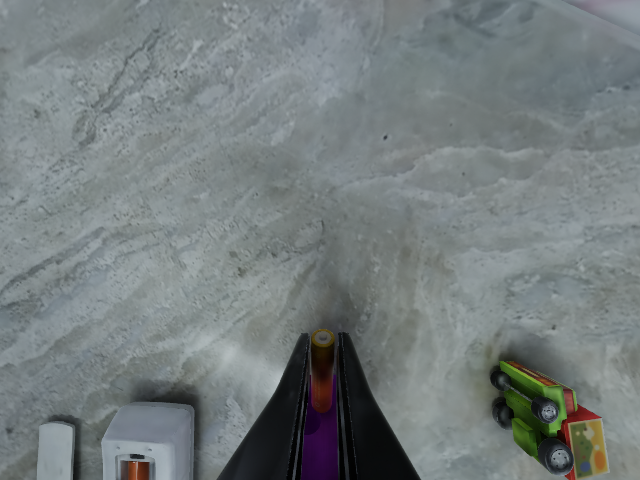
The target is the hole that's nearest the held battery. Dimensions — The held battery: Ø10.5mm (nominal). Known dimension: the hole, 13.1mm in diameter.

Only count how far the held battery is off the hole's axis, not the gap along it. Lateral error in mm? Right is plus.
6.8 mm
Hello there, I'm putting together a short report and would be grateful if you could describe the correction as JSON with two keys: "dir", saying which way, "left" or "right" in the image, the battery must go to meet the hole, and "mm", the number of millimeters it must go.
{"dir": "left", "mm": 6.8}
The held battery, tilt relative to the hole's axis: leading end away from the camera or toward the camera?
away
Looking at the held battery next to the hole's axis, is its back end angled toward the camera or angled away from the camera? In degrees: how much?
toward, 7°
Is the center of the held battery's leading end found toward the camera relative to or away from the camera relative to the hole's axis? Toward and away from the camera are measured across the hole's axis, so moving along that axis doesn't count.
away
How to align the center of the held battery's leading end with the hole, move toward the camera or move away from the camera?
toward
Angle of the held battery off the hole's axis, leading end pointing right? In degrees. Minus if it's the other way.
1
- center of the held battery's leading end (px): [321, 402]
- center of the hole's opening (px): [307, 419]
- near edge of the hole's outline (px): [306, 435]
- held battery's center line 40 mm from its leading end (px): [322, 342]
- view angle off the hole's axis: 35°
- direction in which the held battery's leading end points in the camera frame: [-0.01, 0.94, 0.35]
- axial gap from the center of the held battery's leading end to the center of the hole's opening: 2.3 mm
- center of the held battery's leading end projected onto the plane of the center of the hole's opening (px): [321, 406]
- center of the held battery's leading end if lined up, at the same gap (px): [307, 415]
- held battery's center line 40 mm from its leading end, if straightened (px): [323, 334]
